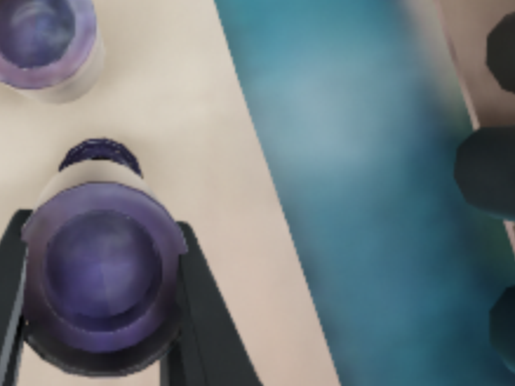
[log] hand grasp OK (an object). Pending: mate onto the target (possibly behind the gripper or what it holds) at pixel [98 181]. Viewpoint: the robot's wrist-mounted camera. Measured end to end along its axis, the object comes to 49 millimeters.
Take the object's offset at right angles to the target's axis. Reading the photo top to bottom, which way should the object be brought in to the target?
Toward the top
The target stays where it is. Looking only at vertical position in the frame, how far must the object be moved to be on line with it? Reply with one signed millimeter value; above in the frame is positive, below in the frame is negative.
+8.4 mm
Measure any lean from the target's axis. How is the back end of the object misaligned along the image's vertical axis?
Tilted down
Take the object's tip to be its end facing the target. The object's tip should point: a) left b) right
b
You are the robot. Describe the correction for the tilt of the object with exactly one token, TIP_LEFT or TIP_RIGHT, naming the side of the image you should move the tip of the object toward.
TIP_RIGHT
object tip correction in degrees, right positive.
4.6
